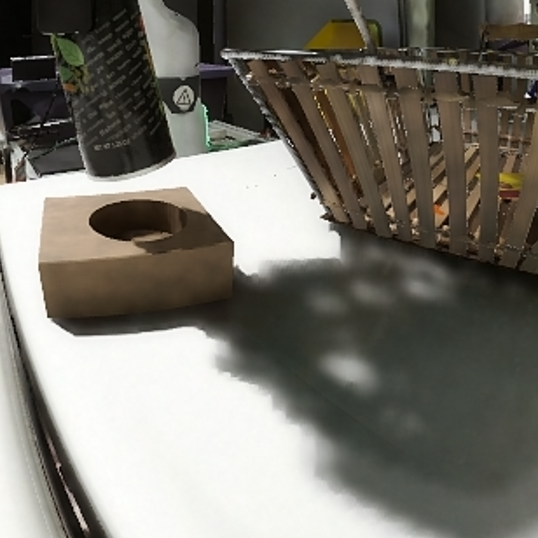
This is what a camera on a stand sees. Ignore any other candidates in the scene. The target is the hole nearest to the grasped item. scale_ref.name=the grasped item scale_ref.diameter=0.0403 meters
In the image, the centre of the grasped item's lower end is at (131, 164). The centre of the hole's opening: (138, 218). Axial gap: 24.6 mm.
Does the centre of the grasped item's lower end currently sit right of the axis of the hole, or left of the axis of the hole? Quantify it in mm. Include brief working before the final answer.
Lower end at (131, 164), hole at (138, 218)
Gap along the axis ≈ 24.6 mm
Pushed straight in, it lands at (133, 215)
Its miss has a component of 4.6 px left
Scale that way ≈ 2.22 px/mm
Offset = 4.6 / 2.22 = 2.1 mm
=> 2.1 mm left
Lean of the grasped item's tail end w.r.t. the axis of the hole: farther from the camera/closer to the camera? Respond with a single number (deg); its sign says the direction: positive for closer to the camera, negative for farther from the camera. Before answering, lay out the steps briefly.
If it were straight, the grasped item would be seen about 72° from end-on
It's seen about 74° from end-on
Its tail end leans 74 - 72 = 2° farther from the camera, so its lower end points closer to the camera
=> -2
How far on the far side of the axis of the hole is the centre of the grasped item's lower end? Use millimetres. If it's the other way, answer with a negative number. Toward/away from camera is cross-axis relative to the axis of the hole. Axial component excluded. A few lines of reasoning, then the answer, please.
Lower end at (131, 164), hole at (138, 218)
Gap along the axis ≈ 24.6 mm
Pushed straight in, it lands at (133, 215)
Its miss has a component of 2.5 px farther from the camera
Scale that way ≈ 0.93 px/mm
Offset = 2.5 / 0.93 = 2.7 mm
=> 2.7
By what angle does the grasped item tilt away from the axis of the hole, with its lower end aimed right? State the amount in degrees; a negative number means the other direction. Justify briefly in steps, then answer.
Lower end at (131, 164)
50 mm back along its center line: (102, 52)
If it were straight, that would be at (128, 49)
The difference has a component of 26.4 px left
At about 2.38 px/mm, that's 26.4 / 2.38 = 11.1 mm
Its tail end leans asin(11.1 / 50) = 13° that way, so its lower end points right
=> 13
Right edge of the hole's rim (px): (187, 216)
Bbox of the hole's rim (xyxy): [88, 199, 188, 241]
